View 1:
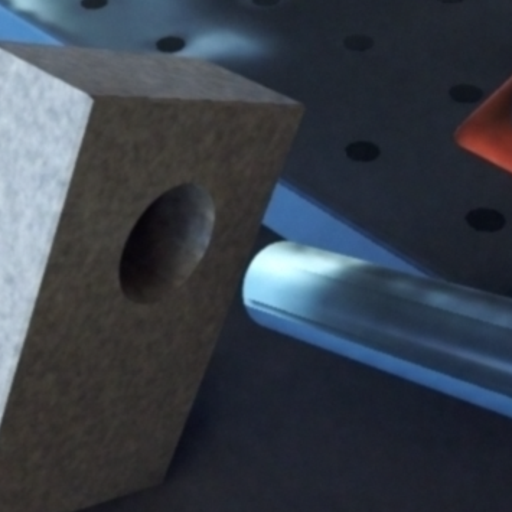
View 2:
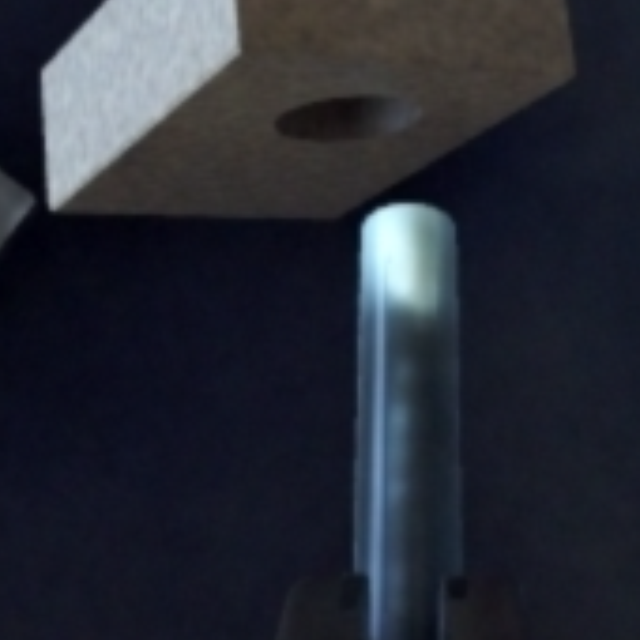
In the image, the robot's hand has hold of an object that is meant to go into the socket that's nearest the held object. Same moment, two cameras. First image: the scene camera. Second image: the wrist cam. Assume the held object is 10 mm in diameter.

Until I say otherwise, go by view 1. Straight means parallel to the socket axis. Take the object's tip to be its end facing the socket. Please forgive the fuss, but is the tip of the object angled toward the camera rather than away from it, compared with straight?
No
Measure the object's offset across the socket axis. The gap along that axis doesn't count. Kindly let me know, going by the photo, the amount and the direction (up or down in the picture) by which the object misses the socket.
Up, 2.6 mm
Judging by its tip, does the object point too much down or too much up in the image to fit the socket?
down
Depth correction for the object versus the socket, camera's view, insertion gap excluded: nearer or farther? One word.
nearer
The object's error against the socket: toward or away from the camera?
Away
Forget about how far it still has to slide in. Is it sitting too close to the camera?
No
